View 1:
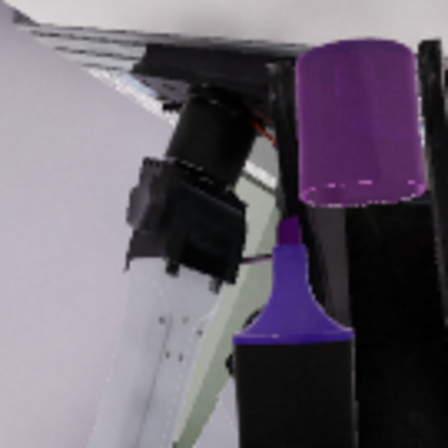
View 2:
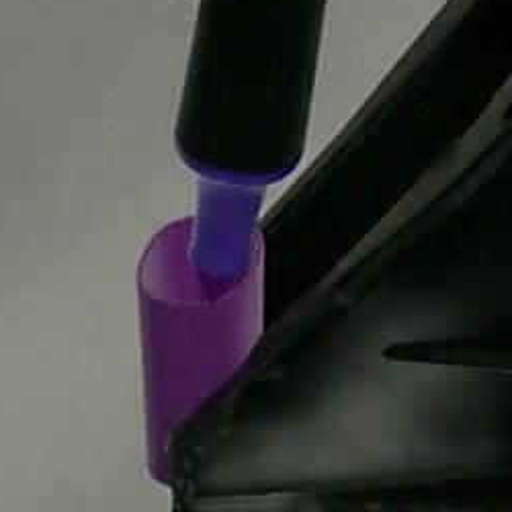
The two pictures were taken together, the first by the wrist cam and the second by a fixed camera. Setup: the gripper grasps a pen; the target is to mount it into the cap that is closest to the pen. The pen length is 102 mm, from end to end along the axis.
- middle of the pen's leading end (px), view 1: (287, 215)
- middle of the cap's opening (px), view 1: (362, 194)
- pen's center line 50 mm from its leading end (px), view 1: (297, 436)
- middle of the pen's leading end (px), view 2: (211, 303)
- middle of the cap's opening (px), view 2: (200, 258)
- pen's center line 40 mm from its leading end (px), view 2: (257, 37)
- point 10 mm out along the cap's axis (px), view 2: (198, 193)
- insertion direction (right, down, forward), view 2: [-0.01, 0.85, 0.52]
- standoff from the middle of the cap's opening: 2.3 mm
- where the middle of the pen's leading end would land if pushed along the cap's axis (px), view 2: (211, 318)
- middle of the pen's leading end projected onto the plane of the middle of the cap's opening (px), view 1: (287, 205)
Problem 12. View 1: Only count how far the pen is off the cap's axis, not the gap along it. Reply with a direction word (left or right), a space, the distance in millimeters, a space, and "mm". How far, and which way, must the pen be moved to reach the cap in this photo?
right 16.6 mm
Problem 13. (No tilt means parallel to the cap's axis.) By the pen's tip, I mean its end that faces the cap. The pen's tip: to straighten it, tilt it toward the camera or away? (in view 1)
Away, by 10°.
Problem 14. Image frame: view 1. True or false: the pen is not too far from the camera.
False
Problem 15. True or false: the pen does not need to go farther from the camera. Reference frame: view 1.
True
